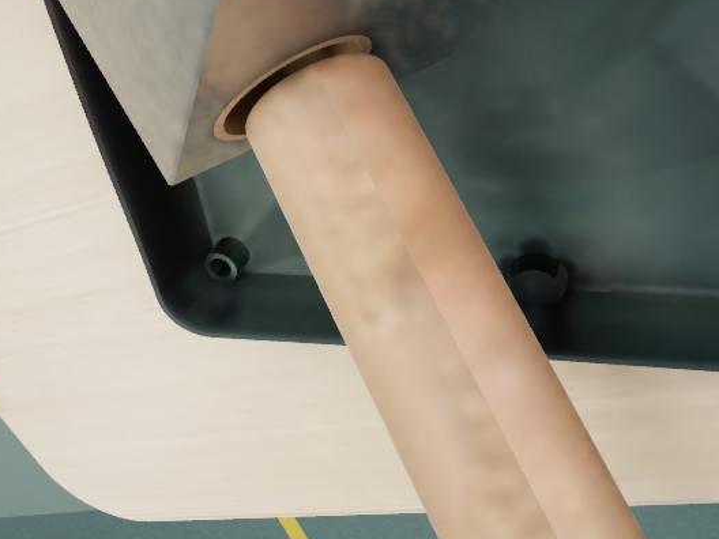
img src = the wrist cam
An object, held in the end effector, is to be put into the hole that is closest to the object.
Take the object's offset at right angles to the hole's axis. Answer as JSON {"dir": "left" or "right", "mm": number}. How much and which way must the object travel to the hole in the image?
{"dir": "left", "mm": 2.5}
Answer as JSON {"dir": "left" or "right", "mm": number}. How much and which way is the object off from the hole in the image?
{"dir": "right", "mm": 2.5}
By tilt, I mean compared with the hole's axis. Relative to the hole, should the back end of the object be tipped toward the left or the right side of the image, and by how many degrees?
Toward the right side, 5 degrees
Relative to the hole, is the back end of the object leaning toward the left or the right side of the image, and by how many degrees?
Toward the left side, 5 degrees
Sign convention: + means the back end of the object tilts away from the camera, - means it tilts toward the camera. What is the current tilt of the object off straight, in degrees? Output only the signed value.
-9
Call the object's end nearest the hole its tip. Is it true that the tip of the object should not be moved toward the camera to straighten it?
No
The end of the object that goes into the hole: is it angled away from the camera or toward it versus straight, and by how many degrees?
Away from the camera, 9°
